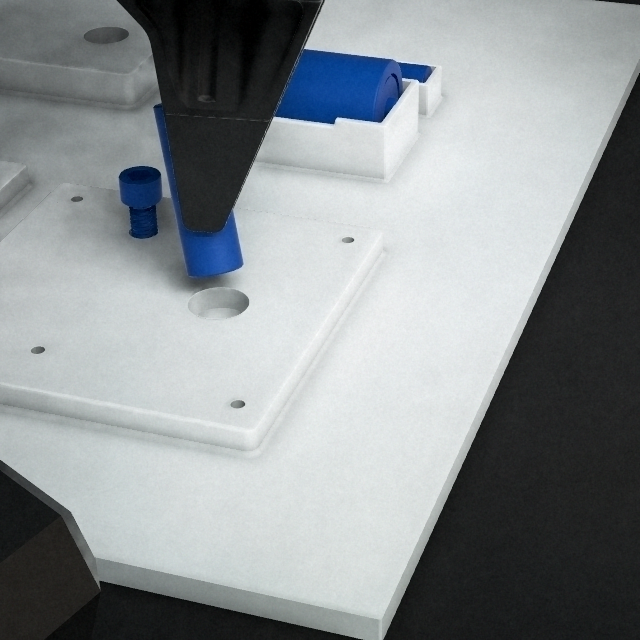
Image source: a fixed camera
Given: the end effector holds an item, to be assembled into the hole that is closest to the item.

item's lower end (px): (215, 270)
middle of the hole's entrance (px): (218, 302)
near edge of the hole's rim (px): (219, 318)
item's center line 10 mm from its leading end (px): (209, 236)
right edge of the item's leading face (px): (244, 265)
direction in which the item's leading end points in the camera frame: [0.18, 0.96, 0.20]
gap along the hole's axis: 7.9 mm
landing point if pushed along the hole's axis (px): (217, 294)

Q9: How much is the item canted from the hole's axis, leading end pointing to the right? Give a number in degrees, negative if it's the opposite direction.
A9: +8

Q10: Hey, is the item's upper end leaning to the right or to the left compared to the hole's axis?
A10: left

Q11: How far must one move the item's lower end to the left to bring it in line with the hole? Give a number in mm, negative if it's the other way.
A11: -0.1

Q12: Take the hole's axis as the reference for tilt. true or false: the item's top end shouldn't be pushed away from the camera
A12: true

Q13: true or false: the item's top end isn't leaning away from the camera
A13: false

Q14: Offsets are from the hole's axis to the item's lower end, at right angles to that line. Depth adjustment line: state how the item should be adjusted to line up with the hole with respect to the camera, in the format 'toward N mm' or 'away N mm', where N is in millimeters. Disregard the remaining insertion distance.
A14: toward 4.4 mm

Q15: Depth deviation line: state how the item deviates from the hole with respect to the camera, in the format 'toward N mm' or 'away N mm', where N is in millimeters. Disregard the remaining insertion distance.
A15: away 4.4 mm
